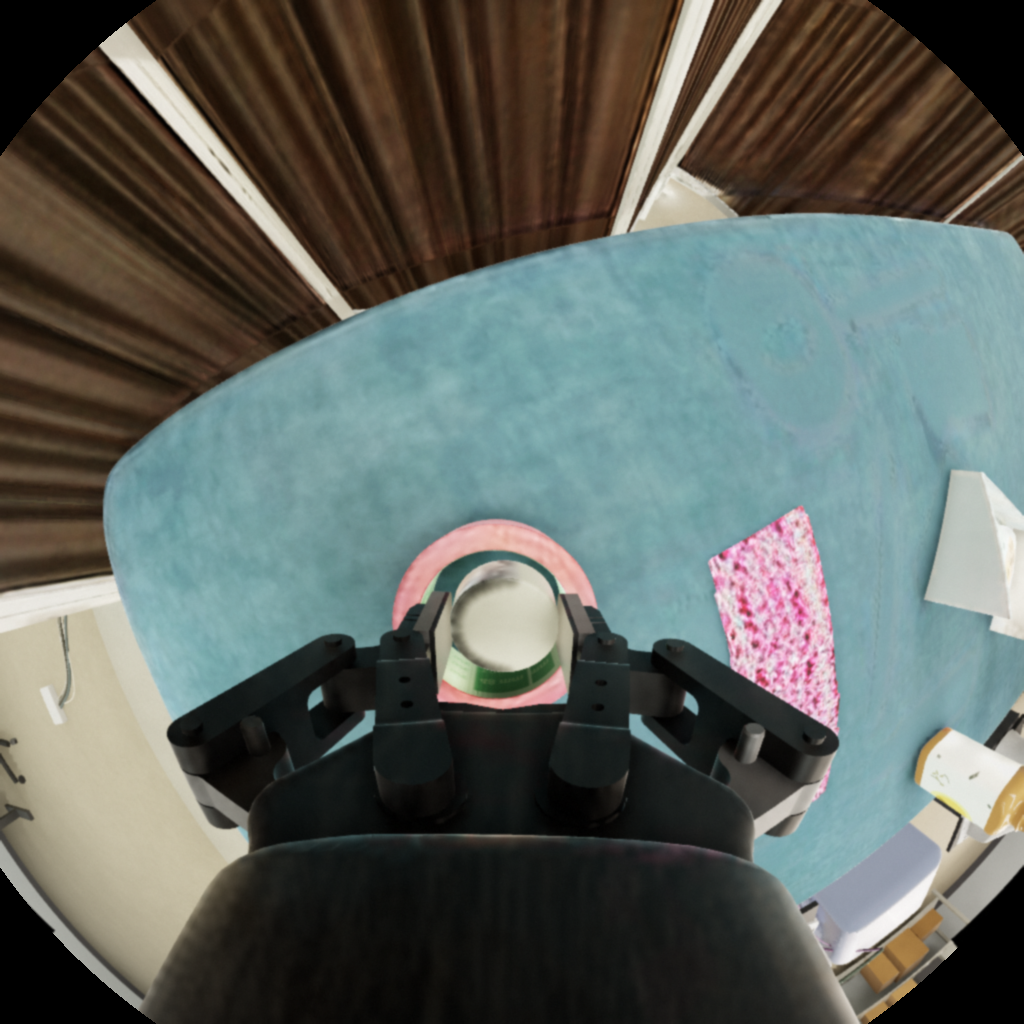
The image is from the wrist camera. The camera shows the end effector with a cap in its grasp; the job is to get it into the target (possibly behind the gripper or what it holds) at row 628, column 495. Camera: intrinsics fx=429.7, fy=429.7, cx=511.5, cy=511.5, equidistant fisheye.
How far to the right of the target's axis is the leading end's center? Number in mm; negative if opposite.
4.5

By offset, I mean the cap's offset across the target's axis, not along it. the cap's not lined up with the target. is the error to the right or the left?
to the right

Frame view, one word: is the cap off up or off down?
up

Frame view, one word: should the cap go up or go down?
down

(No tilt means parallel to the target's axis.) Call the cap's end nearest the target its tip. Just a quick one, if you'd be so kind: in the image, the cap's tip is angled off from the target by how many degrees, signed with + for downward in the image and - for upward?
-13.0°

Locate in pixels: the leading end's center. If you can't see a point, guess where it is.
(504, 606)

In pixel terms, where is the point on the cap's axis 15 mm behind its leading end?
(504, 624)

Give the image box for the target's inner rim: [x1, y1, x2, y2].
[416, 550, 573, 698]

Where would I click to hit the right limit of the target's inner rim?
(574, 627)

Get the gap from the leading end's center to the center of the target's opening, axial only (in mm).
27.9 mm

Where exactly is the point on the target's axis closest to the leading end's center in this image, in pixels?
(493, 648)

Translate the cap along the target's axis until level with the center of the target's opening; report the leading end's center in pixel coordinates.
(504, 591)

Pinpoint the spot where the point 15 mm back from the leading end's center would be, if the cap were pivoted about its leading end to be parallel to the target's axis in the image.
(504, 615)
